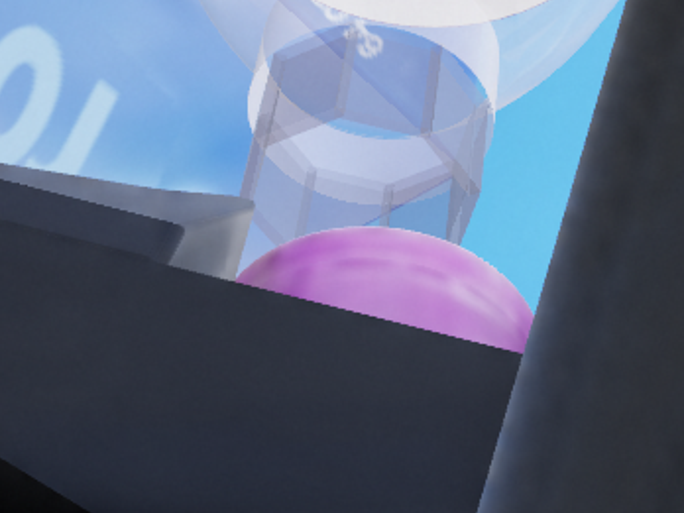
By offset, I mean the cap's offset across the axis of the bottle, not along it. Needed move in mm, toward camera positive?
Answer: -2 mm
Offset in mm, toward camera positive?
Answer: 2 mm
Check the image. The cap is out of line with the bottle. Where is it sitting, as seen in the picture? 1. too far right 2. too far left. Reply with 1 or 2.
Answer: 1
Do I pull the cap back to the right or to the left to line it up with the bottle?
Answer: left
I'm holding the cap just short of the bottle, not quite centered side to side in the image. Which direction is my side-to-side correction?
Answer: Leftward.
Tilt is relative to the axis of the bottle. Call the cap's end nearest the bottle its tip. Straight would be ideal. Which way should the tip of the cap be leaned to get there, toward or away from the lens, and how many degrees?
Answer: Toward the lens, 4.8°
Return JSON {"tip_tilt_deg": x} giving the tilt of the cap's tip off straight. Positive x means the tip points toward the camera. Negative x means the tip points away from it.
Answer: {"tip_tilt_deg": -4.8}
